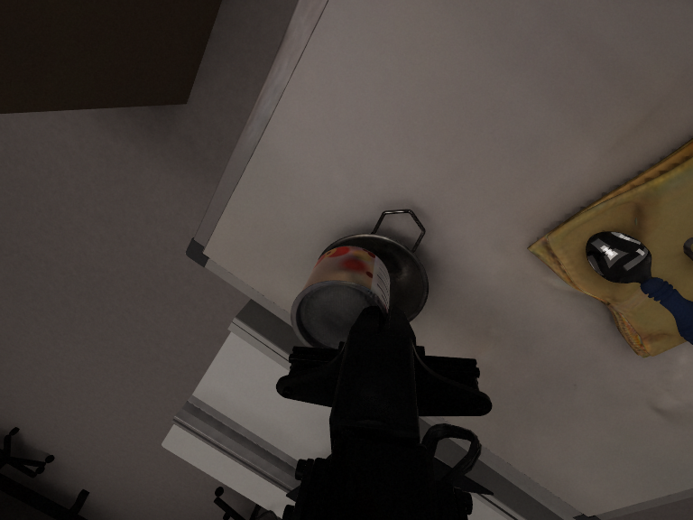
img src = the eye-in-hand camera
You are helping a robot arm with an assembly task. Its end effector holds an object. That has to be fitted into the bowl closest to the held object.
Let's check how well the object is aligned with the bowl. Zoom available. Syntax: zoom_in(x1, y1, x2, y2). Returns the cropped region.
zoom_in(210, 160, 450, 400)
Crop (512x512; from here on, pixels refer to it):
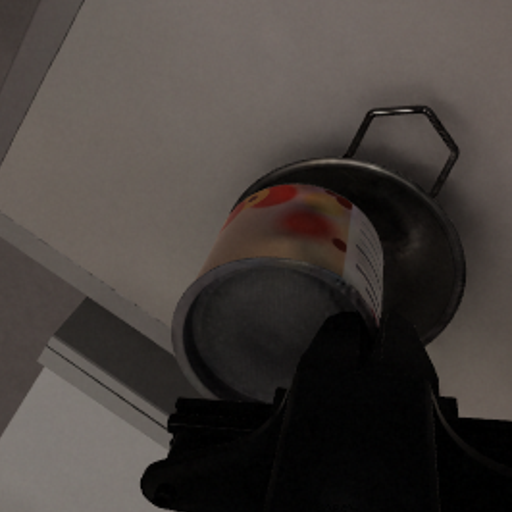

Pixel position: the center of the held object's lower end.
(299, 258)

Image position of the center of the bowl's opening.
(338, 272)

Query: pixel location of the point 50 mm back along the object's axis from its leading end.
(278, 338)

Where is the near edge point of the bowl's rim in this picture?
(370, 173)

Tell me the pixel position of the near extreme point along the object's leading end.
(320, 186)

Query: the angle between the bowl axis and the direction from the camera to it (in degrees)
34°

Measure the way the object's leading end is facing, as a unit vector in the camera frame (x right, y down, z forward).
[0.15, -0.46, 0.88]

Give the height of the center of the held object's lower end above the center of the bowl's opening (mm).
10.0 mm

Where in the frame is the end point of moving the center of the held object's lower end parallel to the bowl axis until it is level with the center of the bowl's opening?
(304, 244)

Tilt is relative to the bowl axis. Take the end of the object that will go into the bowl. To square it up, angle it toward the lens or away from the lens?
Toward the lens

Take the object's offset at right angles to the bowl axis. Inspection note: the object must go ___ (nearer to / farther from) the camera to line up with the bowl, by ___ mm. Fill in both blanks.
Farther from, 7.5 mm

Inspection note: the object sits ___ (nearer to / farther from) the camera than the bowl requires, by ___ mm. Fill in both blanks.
Nearer to, 7.5 mm

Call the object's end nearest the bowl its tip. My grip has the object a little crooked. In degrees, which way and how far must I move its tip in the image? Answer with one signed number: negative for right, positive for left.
-3°

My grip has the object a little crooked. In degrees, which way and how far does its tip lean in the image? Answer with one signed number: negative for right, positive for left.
3°
